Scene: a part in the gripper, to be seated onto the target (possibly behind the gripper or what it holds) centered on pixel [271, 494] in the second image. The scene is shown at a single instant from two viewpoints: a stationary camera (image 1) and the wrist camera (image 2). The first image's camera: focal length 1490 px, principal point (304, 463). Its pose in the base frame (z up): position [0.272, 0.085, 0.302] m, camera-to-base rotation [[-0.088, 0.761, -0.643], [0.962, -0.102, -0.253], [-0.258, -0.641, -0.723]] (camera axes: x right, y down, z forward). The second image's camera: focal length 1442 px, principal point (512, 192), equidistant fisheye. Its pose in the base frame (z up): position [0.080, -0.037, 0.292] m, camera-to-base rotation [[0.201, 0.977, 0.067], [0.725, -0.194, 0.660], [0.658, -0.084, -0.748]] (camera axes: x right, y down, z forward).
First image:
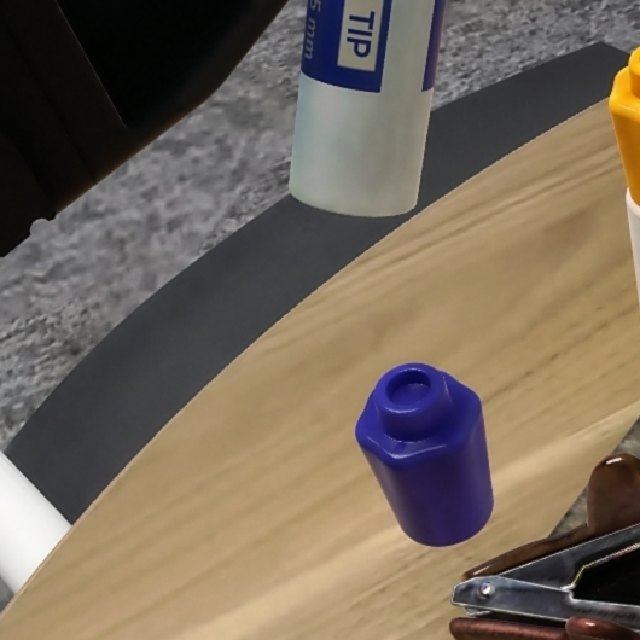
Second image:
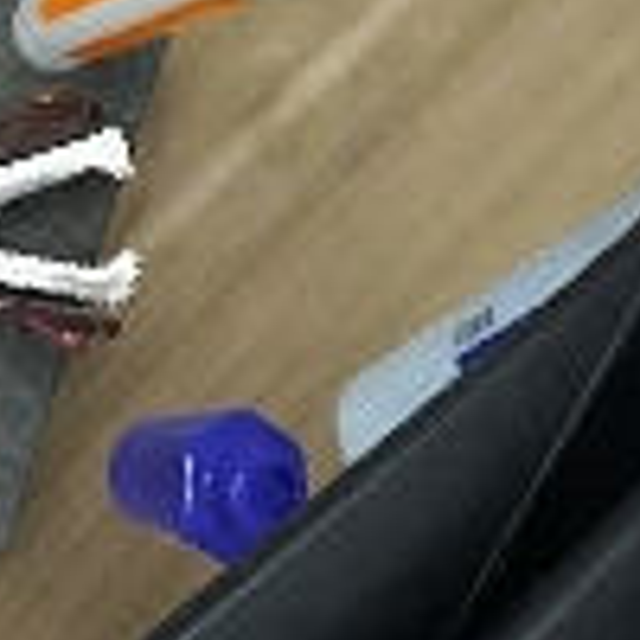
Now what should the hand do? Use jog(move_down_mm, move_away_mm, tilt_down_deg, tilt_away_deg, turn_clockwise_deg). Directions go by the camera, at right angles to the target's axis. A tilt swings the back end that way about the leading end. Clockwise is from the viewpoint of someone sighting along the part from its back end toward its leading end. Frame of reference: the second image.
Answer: jog(6.2, 4.6, 29, -8, 0)
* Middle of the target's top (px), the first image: (408, 387)
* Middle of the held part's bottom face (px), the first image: (352, 196)
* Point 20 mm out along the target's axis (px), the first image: (378, 288)
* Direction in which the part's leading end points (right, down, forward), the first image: [-0.11, 0.88, 0.46]
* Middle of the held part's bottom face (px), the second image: (402, 453)
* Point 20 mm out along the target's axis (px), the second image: (370, 509)
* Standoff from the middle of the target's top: 30 mm
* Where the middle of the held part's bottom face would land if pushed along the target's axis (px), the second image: (245, 437)
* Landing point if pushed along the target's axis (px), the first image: (399, 352)

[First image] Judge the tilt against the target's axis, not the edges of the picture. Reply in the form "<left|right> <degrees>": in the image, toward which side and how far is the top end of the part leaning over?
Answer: right 23

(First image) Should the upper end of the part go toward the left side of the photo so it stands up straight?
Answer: Yes
